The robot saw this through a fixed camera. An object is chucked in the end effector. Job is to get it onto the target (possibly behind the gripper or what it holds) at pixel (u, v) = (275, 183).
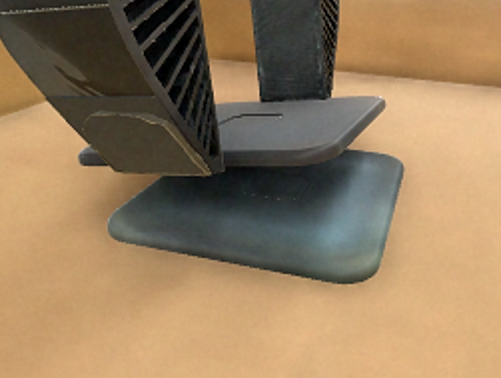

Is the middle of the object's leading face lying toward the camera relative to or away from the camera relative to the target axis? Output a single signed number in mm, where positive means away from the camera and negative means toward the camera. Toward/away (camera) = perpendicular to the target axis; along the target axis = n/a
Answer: 9.6
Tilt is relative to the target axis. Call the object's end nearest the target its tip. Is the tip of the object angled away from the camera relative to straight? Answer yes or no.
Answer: no
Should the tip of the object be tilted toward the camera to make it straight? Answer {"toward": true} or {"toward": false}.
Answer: {"toward": false}
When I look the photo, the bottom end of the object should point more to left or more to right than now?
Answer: left
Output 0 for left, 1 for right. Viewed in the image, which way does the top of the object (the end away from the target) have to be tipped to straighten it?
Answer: 1
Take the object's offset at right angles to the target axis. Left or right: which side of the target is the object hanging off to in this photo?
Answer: left
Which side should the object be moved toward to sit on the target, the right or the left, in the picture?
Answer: right
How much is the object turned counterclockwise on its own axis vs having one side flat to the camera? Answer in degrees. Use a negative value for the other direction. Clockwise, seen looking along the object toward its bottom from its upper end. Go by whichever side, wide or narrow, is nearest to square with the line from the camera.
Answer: -28
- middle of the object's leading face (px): [251, 129]
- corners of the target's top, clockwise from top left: [89, 226], [219, 129], [407, 153], [374, 279]
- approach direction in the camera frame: [-0.04, 0.89, 0.46]
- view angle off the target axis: 63°
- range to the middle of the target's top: 14.4 cm
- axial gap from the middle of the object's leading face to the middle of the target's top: 14.3 mm
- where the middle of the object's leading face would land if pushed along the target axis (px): [253, 171]
